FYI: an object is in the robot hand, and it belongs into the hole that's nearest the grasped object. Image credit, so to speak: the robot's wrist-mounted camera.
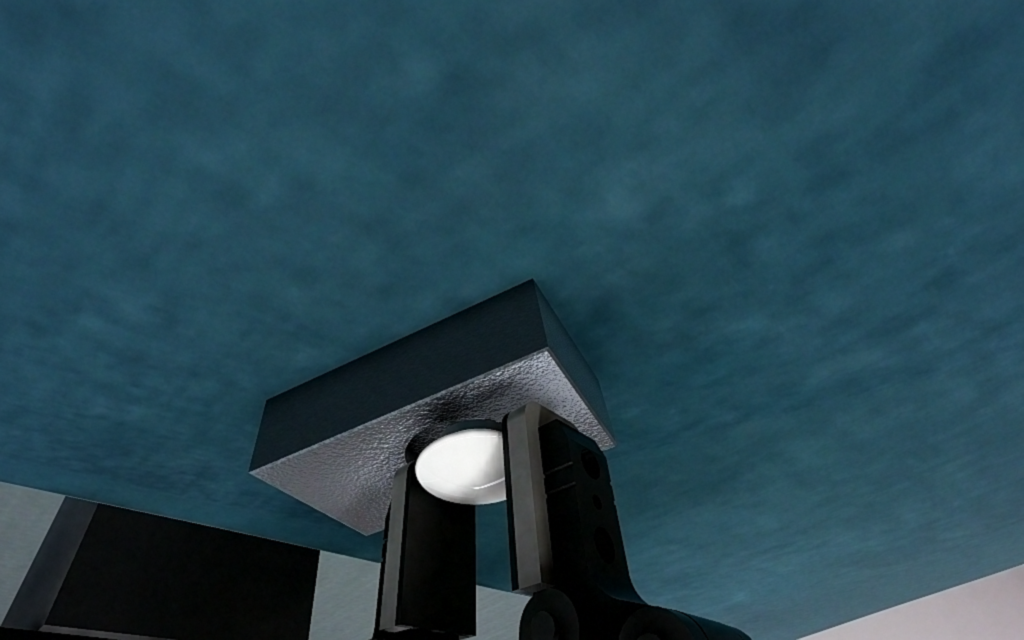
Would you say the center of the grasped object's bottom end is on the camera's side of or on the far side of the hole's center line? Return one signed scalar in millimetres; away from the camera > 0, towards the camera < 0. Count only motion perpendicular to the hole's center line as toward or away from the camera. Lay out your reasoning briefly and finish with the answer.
Leading end at [477, 444], hole at [465, 452]
Gap along the axis ≈ 9.1 mm
Pushed straight in, it lands at [474, 413]
Its miss has a component of 38.7 px towards the camera
Scale that way ≈ 2.13 px/mm
Offset = 38.7 / 2.13 = 18.2 mm
Answer: -18.2

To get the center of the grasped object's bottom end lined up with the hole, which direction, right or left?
left

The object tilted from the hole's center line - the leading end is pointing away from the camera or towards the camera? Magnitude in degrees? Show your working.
If it were straight, the object would be seen about 58° from end-on
It's seen about 54° from end-on
Its rear end leans 58 - 54 = 4° towards the camera, so its leading end points away from the camera
Answer: away, 4°

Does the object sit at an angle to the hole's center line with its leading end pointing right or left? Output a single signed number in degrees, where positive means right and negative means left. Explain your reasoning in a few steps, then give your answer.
Leading end at [477, 444]
10 mm back along its center line: [478, 480]
If it were straight, that would be at [480, 481]
The difference has a component of 2.6 px left
At about 4.39 px/mm, that's 2.6 / 4.39 = 0.6 mm
Its rear end leans asin(0.6 / 10) = 3° that way, so its leading end points right
Answer: 3
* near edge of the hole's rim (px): [462, 418]
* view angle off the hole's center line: 58°
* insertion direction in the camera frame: [-0.12, -0.70, 0.71]
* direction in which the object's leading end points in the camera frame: [-0.06, -0.66, 0.75]
